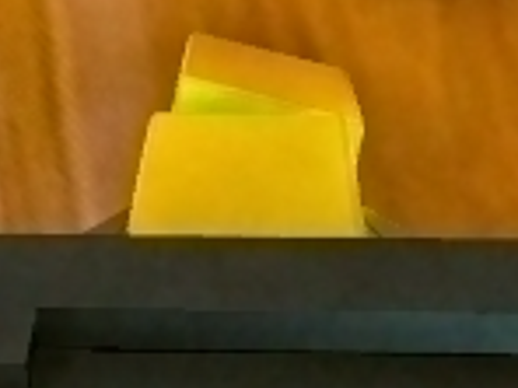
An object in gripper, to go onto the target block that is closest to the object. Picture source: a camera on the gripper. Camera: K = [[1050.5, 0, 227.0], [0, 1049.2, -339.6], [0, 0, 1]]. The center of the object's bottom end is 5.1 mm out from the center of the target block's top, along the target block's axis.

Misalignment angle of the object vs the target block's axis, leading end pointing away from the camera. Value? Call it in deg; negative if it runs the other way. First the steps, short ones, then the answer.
If it were straight, the object would be seen about 21° from end-on
It's seen about 34° from end-on
Its rear end leans 34 - 21 = 13° farther from the camera, so its leading end points closer to the camera
Answer: -13
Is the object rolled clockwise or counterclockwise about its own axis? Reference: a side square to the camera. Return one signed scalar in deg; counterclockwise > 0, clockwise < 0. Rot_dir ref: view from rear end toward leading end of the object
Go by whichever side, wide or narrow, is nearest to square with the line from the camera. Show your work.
Across its leading end, its midline runs from [151, 207] to [348, 207]
Square to the camera, that would run from [151, 206] to [348, 208]
So it's rolled about 0°
Answer: 0
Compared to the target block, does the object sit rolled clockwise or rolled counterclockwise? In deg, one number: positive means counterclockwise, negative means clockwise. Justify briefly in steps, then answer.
Across its leading end, its midline runs from [151, 207] to [348, 207]
Matched to the target block, that would run from [153, 185] to [345, 229]
So it's rolled about 14° counterclockwise
Answer: +14
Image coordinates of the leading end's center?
[249, 207]
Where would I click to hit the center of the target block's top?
[251, 195]
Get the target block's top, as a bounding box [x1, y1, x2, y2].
[133, 73, 367, 320]
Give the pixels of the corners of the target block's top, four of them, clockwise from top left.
[179, 73], [367, 120], [325, 320], [133, 270]
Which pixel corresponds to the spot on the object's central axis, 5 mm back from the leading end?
[249, 229]
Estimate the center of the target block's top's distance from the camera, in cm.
17.9 cm
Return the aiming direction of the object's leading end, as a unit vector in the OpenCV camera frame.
[0.02, -0.11, 0.99]
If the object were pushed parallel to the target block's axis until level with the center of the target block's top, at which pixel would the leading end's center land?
[249, 193]
